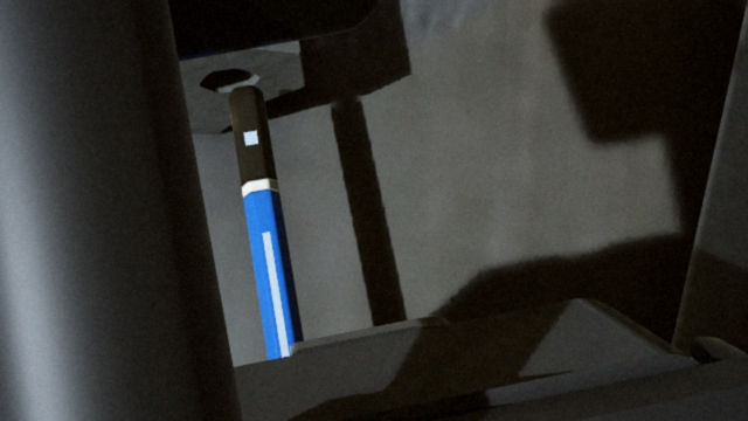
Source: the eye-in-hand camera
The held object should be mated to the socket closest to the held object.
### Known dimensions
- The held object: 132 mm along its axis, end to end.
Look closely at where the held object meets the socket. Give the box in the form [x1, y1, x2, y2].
[160, 70, 330, 240]
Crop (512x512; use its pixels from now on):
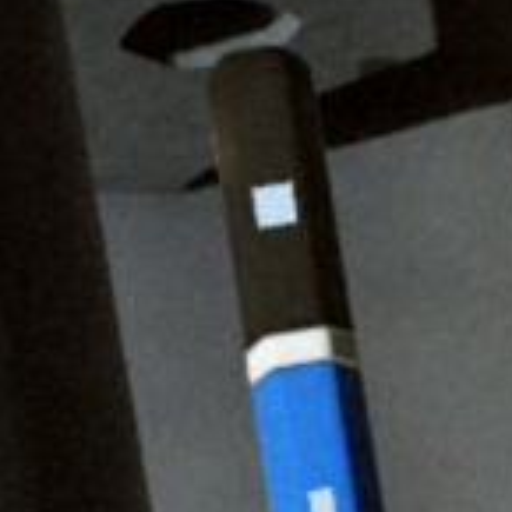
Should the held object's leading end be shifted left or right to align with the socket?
Left
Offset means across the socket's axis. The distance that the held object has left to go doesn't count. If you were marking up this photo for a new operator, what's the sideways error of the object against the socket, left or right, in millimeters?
Right, 3 mm
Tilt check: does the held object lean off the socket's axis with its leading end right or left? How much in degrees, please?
1 degree left
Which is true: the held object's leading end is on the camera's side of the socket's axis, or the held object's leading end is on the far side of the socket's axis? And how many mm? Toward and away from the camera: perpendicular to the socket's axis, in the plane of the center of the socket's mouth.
2 mm to the camera's side
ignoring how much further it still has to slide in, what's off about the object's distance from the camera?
it's too close
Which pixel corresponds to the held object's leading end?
[255, 55]
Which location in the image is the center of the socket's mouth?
[209, 33]
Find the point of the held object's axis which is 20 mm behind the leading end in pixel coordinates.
[294, 305]
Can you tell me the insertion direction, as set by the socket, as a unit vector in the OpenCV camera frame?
[-0.16, -0.96, 0.22]
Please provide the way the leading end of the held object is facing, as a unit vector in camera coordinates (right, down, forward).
[-0.18, -0.95, 0.24]
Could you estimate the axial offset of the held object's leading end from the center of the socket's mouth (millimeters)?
3
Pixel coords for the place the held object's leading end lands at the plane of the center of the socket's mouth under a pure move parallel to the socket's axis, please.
[250, 19]
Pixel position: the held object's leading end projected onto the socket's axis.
[214, 69]
